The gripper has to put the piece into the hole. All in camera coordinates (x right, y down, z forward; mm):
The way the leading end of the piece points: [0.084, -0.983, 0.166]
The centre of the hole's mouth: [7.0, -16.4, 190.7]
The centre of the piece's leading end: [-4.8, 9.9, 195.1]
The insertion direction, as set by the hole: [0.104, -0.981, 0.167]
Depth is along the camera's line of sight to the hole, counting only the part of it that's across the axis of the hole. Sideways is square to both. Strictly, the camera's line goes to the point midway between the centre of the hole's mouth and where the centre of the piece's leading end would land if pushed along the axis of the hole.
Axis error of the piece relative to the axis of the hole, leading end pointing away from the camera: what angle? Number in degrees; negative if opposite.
0.0

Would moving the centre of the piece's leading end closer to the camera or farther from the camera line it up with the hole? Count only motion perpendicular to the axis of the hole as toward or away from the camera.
closer

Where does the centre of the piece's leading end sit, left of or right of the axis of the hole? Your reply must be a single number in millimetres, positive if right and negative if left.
-9.1

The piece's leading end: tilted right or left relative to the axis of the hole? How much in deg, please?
1.1° left
